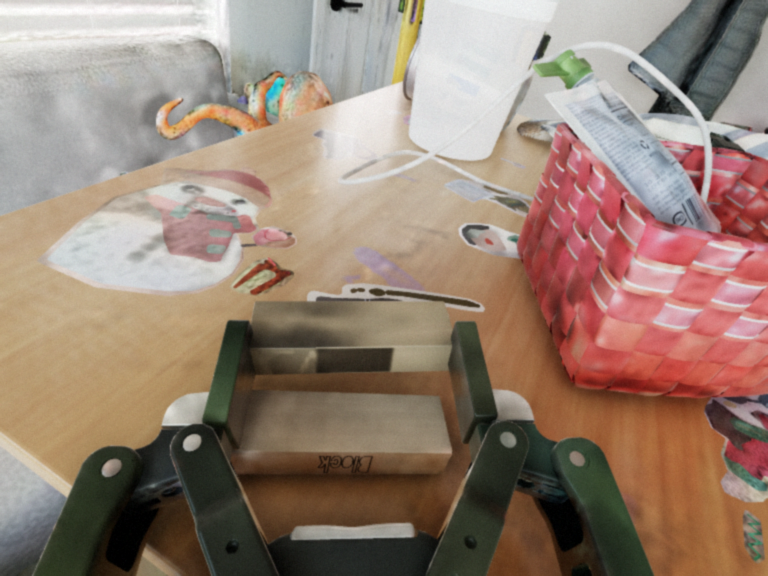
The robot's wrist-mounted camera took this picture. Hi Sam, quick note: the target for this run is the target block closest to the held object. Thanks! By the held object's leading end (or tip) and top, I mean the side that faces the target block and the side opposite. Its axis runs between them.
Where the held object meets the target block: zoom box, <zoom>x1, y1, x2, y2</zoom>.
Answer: <zoom>140, 180, 500, 540</zoom>
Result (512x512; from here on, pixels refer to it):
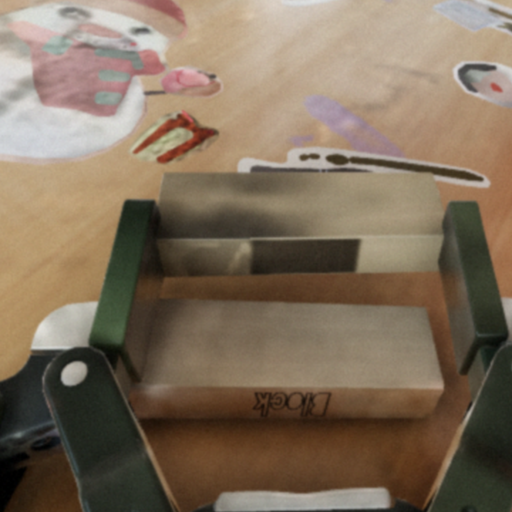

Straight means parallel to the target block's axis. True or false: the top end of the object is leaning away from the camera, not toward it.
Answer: False

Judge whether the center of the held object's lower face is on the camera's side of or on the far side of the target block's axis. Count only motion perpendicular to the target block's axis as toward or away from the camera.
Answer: Far side

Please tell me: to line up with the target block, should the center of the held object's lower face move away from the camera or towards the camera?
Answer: Towards

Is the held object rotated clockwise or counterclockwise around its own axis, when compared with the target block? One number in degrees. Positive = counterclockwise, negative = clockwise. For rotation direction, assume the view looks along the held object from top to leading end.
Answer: 1

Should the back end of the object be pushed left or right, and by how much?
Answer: Right, 5°

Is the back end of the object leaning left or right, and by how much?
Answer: Left, 5°

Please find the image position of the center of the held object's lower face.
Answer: (301, 240)

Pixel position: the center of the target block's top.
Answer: (291, 341)

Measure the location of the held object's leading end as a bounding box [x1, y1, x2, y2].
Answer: [156, 208, 442, 278]

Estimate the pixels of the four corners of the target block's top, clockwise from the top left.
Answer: (141, 295), (427, 305), (447, 390), (123, 387)

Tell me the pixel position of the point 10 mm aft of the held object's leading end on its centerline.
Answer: (303, 215)

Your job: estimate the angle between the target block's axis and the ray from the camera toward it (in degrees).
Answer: 35

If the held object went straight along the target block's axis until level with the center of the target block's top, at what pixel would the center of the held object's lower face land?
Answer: (298, 255)

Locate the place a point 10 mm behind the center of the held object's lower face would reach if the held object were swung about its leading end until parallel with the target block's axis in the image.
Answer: (306, 214)

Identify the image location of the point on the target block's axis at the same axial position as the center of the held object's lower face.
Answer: (294, 326)
